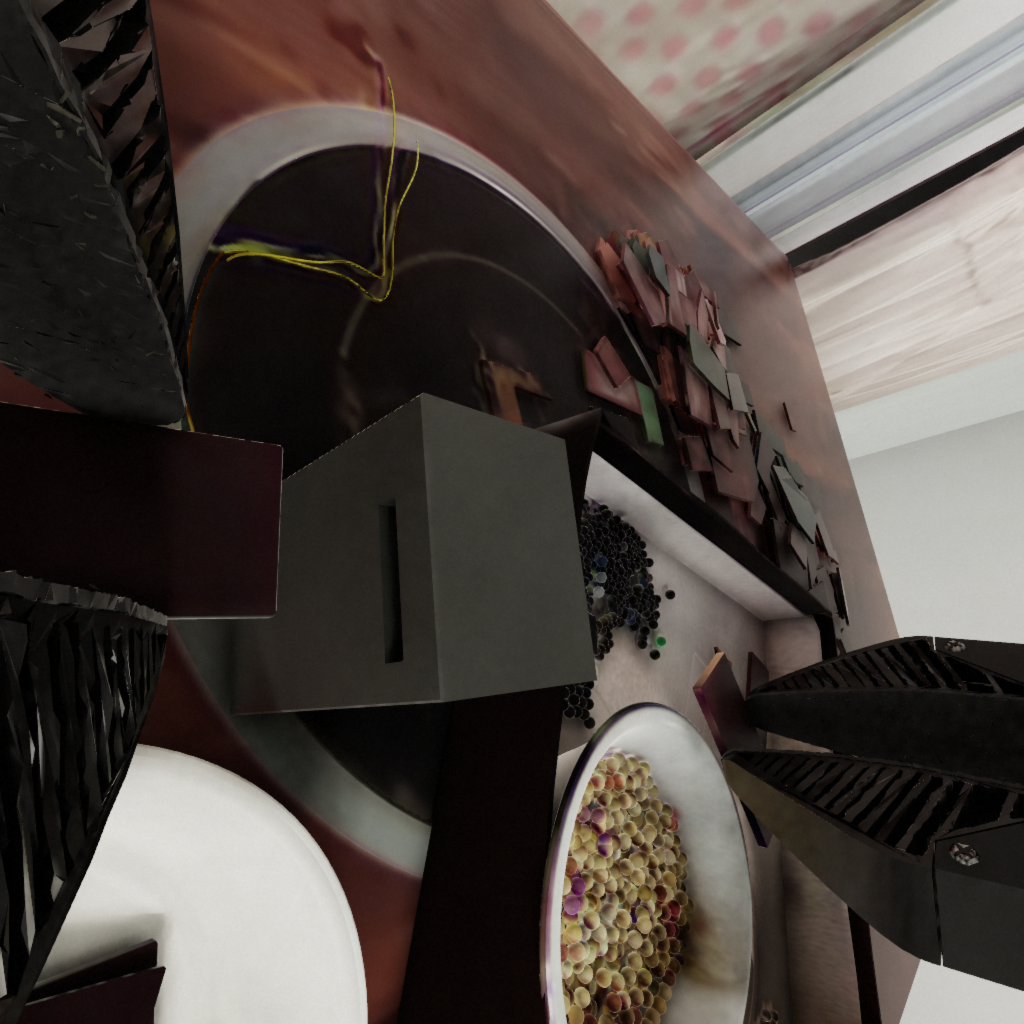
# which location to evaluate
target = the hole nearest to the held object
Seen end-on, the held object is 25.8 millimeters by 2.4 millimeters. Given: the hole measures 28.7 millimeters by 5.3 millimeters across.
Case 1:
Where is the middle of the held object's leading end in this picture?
(278, 529)
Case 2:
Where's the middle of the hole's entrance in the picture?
(390, 578)
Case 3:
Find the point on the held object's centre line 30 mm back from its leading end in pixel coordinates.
(15, 509)
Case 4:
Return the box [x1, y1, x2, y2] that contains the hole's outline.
[378, 496, 403, 663]
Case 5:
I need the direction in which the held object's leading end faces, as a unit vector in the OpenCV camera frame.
[0.78, 0.10, 0.61]
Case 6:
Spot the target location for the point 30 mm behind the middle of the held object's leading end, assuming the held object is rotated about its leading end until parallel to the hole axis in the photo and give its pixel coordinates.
(17, 503)
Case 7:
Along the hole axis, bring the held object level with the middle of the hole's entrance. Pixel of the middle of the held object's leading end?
(398, 541)
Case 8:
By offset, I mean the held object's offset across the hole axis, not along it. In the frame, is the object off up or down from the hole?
up
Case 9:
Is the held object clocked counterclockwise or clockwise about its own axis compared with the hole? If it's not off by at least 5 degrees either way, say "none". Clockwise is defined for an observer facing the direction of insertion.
none
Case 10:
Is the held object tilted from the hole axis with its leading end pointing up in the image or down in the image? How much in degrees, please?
up, 1 degree
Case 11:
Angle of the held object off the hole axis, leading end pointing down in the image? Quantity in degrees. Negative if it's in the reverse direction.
-1
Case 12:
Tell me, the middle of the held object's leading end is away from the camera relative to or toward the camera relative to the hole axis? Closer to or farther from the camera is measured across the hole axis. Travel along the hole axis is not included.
toward
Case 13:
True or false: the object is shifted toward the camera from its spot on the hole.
True
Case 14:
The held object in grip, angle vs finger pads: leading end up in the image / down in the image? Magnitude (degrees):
up, 1 degree
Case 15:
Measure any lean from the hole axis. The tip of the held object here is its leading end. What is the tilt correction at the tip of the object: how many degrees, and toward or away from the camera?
8° away from the camera
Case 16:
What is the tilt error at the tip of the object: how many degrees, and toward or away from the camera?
8° toward the camera
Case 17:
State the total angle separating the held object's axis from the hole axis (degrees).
8 degrees
